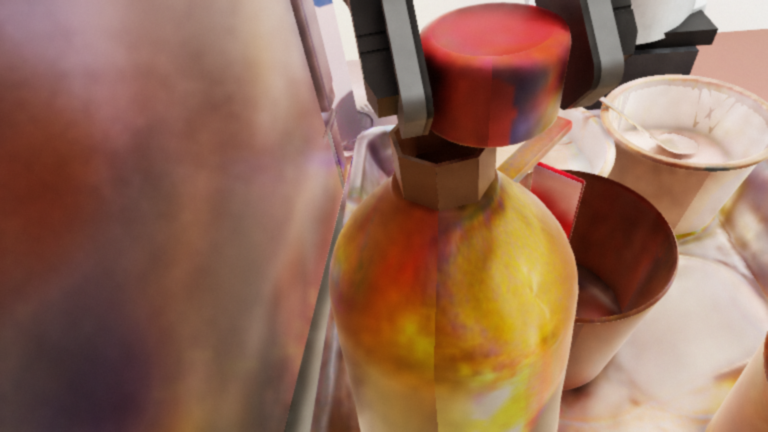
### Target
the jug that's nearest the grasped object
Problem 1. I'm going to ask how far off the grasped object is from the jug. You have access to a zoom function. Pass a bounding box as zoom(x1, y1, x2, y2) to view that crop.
zoom(330, 0, 660, 330)
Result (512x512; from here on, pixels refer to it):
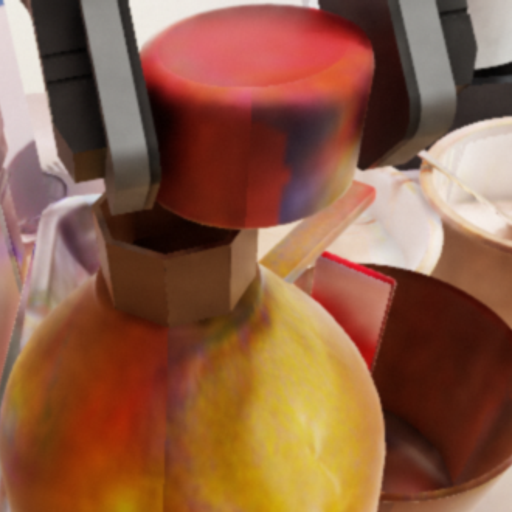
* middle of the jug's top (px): [172, 205]
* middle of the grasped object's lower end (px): [244, 169]
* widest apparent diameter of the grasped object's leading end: 213 px
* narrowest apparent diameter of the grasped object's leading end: 117 px
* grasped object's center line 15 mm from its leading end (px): [247, 87]
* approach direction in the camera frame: [0.14, 0.68, 0.72]
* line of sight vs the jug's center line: 54°
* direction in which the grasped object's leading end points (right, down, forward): [0.13, 0.69, 0.71]
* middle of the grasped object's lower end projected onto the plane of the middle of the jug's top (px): [243, 199]
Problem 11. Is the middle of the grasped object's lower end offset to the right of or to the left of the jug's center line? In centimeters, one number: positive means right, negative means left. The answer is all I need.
1.26
